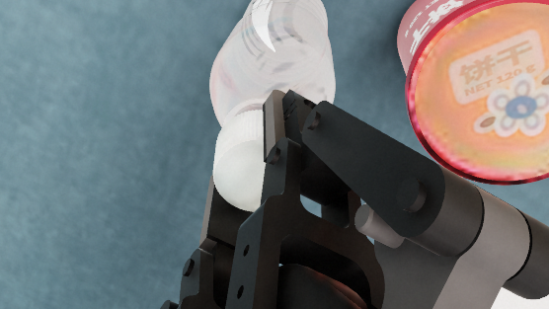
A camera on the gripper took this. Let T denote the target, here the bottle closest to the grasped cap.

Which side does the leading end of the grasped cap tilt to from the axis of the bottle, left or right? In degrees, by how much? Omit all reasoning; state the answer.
Left, 7°

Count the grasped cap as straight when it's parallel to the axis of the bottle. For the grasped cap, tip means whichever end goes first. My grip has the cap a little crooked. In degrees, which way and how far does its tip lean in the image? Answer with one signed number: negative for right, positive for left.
7°

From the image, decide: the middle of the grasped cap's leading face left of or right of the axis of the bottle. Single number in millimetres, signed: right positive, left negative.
0.3

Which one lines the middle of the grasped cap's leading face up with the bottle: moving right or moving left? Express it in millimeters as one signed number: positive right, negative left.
-0.3

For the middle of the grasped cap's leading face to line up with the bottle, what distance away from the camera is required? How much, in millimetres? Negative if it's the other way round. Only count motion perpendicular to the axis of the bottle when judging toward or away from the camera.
0.5

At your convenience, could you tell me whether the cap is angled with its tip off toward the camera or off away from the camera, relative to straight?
Toward

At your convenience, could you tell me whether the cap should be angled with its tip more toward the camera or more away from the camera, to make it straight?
Away

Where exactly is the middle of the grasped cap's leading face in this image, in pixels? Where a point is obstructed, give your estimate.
[259, 146]

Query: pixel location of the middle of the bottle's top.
[260, 136]

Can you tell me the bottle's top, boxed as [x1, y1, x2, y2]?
[221, 99, 300, 171]

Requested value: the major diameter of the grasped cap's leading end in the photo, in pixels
86 px

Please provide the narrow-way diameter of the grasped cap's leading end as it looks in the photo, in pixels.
72 px

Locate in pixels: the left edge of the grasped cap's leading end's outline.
[216, 140]

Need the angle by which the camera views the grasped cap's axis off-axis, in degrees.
36°

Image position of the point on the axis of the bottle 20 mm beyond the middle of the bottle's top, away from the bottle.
[254, 164]

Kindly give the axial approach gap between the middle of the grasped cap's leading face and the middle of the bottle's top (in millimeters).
8.3 mm

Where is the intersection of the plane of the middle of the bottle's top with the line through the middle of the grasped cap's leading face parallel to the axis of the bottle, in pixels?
[261, 135]

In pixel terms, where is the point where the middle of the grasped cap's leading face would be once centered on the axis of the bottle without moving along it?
[258, 147]

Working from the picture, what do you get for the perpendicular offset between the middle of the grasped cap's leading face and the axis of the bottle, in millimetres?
0.6 mm
